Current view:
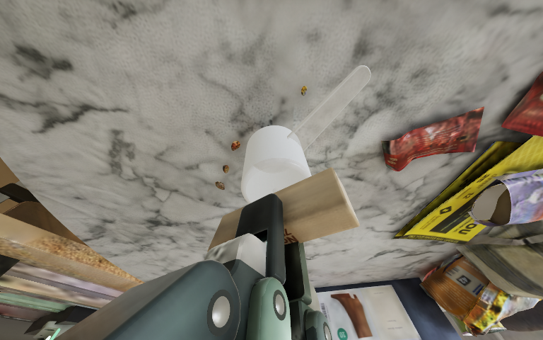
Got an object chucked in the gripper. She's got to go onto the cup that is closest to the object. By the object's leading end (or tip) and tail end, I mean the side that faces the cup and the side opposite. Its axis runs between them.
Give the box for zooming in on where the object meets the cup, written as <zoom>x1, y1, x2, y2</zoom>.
<zoom>190, 110, 380, 300</zoom>
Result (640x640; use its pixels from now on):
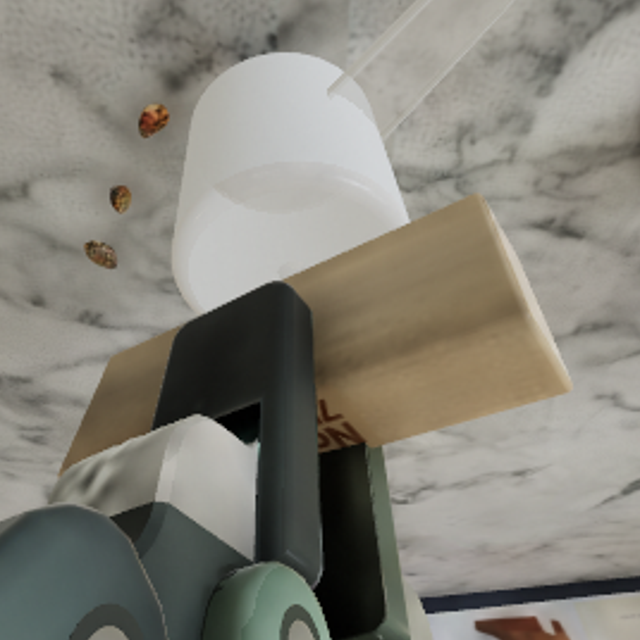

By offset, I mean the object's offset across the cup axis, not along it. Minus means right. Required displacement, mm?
-1 mm

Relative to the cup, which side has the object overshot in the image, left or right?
Left

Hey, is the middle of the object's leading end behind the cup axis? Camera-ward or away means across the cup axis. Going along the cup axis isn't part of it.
yes

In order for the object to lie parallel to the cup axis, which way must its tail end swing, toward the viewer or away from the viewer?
away

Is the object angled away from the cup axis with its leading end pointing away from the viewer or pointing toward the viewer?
away

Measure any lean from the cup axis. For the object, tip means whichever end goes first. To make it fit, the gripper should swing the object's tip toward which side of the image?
Left

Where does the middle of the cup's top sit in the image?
(293,274)

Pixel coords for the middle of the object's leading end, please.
(289,311)

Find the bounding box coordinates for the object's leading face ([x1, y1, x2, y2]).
[109, 188, 518, 397]

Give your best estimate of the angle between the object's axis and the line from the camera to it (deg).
45°

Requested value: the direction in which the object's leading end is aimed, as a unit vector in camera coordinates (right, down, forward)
[0.10, -0.55, 0.83]

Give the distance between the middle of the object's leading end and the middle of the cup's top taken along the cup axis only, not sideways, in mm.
6 mm

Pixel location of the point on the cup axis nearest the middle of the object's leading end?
(295,300)

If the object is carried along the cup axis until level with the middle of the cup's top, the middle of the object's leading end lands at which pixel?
(287,286)
